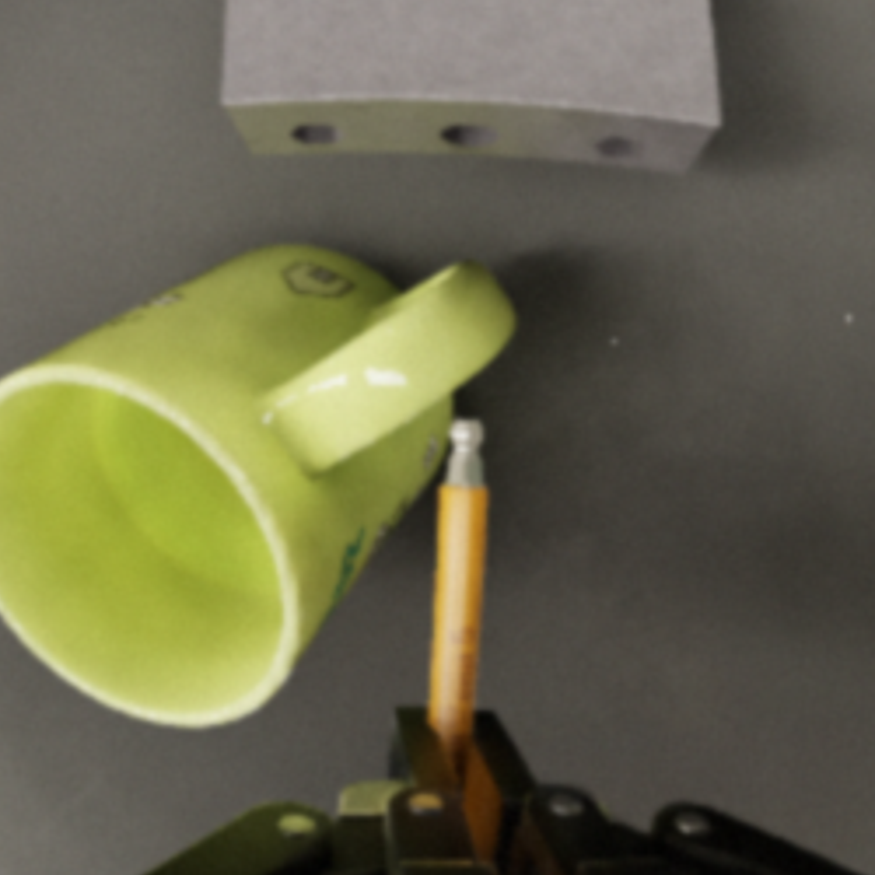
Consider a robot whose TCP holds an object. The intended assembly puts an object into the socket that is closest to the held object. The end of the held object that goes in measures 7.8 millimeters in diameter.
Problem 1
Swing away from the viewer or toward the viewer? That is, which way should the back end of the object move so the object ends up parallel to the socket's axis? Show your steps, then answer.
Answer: If it were straight, the object would be seen about 84° from end-on
It's seen about 90° from end-on
Its back end leans 90 - 84 = 6° away from the viewer, so its leading end points toward the viewer
=> Toward
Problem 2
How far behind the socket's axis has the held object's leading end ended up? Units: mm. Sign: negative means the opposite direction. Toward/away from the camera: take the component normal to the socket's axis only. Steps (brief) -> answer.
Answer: Leading end at [466, 419], socket at [470, 135]
Gap along the axis ≈ 51.1 mm
Pushed straight in, it lands at [469, 132]
Its miss has a component of 3.4 px toward the viewer
Scale that way ≈ 2.2 px/mm
Offset = 3.4 / 2.2 = 1.5 mm
=> -1.5
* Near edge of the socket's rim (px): [470, 124]
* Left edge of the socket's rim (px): [440, 135]
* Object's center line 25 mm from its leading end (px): [461, 569]
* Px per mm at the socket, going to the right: 5.9
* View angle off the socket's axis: 67 degrees
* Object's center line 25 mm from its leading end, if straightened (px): [460, 570]
